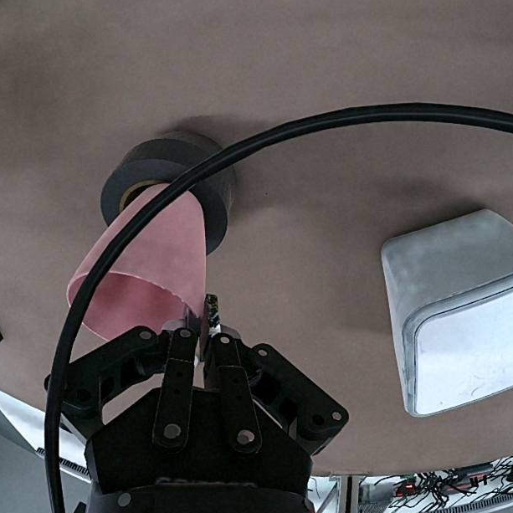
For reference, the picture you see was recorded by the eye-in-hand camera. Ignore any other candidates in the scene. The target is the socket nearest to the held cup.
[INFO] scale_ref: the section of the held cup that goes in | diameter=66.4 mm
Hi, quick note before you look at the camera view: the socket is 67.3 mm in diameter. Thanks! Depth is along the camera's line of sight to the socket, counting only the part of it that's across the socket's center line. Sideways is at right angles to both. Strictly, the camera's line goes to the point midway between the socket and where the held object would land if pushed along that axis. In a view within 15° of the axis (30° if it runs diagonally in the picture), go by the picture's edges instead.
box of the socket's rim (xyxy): [123, 184, 200, 247]
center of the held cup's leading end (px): (170, 210)
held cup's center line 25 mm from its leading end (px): (162, 230)

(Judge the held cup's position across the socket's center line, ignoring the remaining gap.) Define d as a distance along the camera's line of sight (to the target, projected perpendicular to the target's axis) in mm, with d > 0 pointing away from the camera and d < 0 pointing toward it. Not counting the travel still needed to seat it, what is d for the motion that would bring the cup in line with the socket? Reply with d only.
14.2
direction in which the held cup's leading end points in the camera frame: [0.13, -0.65, 0.75]
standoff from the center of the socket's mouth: 4.0 mm
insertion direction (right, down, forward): [0.13, -0.67, 0.73]
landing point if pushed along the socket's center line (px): (171, 207)
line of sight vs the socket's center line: 42°
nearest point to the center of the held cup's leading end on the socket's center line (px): (160, 221)
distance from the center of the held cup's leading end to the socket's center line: 15.0 mm
